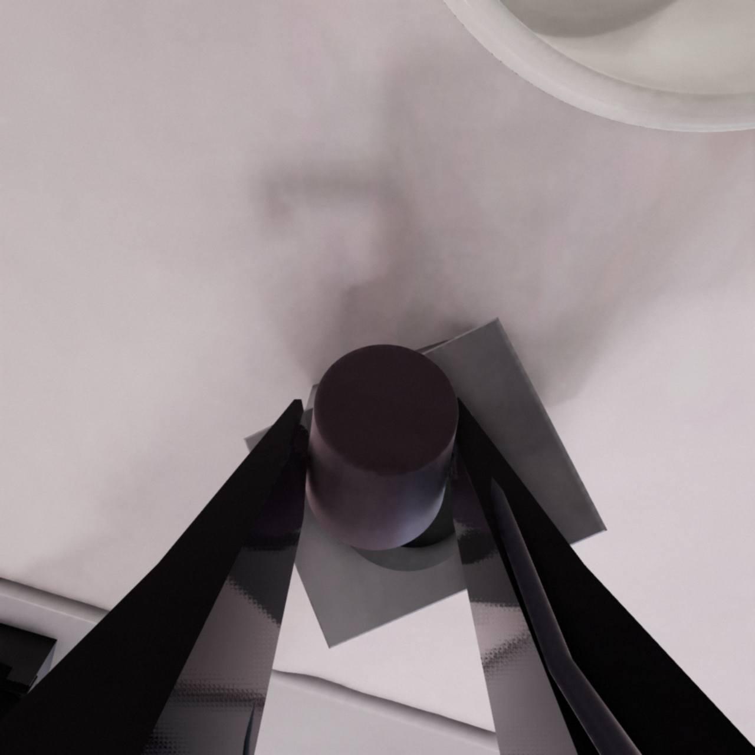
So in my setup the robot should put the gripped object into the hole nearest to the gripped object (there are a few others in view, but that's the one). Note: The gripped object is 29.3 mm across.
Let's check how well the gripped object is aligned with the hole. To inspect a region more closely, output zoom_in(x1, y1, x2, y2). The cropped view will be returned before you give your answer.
zoom_in(240, 340, 560, 660)
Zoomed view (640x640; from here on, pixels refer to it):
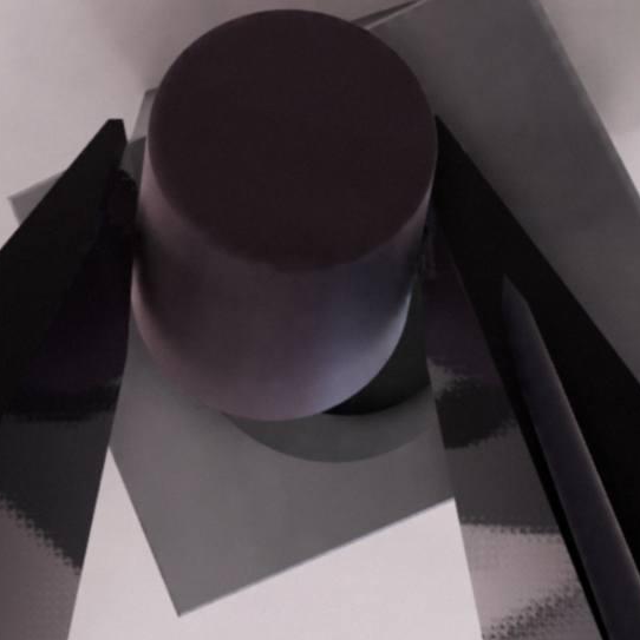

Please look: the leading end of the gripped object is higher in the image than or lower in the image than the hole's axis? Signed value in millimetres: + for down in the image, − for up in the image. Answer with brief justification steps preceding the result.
Leading end at (271, 274), hole at (327, 305)
Gap along the axis ≈ 7.3 mm
Pushed straight in, it lands at (280, 268)
Its miss has a component of 36.6 px up in the image
Scale that way ≈ 9.09 px/mm
Offset = 36.6 / 9.09 = 4.0 mm
Answer: -4.0

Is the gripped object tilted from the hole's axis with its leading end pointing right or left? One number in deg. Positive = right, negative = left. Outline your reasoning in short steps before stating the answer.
Leading end at (271, 274)
30 mm back along its center line: (289, 154)
If it were straight, that would be at (211, 316)
The difference has a component of 71.2 px right
At about 12.92 px/mm, that's 71.2 / 12.92 = 5.5 mm
Its back end leans asin(5.5 / 30) = 11° that way, so its leading end points left
Answer: -11

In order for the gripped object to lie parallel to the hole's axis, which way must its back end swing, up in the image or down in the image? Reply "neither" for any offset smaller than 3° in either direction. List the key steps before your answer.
Leading end at (271, 274)
30 mm back along its center line: (289, 154)
If it were straight, that would be at (211, 316)
The difference has a component of 160.0 px up in the image
At about 13.23 px/mm, that's 160.0 / 13.23 = 12.1 mm
Its back end leans asin(12.1 / 30) = 24° that way, so its leading end points down in the image
Answer: Down

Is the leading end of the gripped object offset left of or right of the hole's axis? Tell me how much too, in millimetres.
5.2 mm left

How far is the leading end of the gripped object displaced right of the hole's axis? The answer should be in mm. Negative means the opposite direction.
-5.2

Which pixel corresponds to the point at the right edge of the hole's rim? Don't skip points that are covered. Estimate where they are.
(482, 308)

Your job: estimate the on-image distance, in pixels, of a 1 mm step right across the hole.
9.0

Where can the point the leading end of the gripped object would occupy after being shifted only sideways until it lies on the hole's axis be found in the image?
(320, 314)
